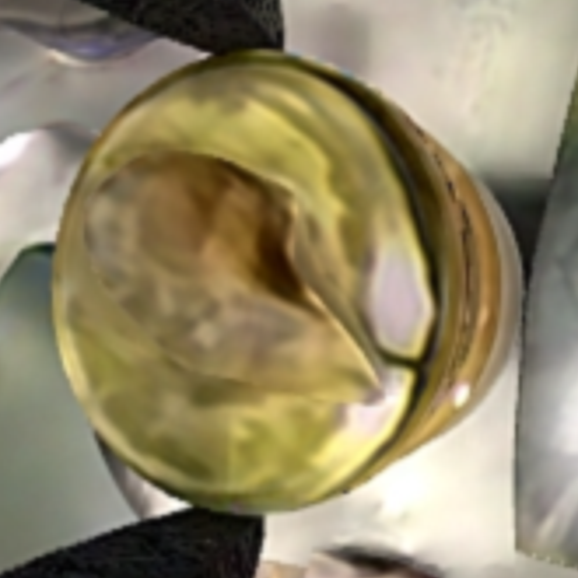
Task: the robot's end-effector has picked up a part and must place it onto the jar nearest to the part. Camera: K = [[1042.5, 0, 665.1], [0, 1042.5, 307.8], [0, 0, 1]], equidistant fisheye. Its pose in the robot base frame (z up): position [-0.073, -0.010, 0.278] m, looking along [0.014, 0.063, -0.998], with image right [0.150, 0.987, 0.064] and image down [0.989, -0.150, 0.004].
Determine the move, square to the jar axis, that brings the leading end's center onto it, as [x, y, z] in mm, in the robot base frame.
[0.1, 0.3, 0.0]
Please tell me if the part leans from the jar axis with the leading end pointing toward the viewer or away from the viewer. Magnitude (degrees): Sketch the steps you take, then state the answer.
If it were straight, the part would be seen about 19° from end-on
It's seen about 28° from end-on
Its rear end leans 28 - 19 = 9° away from the viewer, so its leading end points toward the viewer
=> 9° toward
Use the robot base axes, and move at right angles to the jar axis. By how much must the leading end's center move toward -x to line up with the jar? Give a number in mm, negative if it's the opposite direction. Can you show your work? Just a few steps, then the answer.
Move toward the bottom of the picture ≈ 0.1 mm, along [0.98, -0.21, 0.00]
Move away from the viewer ≈ -0.3 mm, along [-0.21, -0.98, 0.00]
x: 0.1 × 0.98 + -0.3 × -0.21 = 0.2 mm
=> -0.2
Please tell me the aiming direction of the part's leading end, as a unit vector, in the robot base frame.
[0.03, 0.15, -0.99]
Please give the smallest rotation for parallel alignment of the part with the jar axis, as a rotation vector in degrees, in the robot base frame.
[-9, 2, 0]
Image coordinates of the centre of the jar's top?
(290, 285)
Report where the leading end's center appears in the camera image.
(256, 283)
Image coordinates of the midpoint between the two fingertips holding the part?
(277, 283)
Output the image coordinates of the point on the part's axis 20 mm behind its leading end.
(201, 279)
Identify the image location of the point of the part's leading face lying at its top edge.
(275, 58)
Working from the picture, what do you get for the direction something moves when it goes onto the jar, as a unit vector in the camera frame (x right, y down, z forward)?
[-0.06, 0.00, 1.00]
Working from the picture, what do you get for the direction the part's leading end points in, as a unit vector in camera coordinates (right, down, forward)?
[0.09, 0.00, 1.00]
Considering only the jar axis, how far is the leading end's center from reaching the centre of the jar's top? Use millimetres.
Hard to tell from this far: probably 14 to 37 mm. A closer look would help.
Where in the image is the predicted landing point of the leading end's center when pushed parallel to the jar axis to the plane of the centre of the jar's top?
(288, 285)
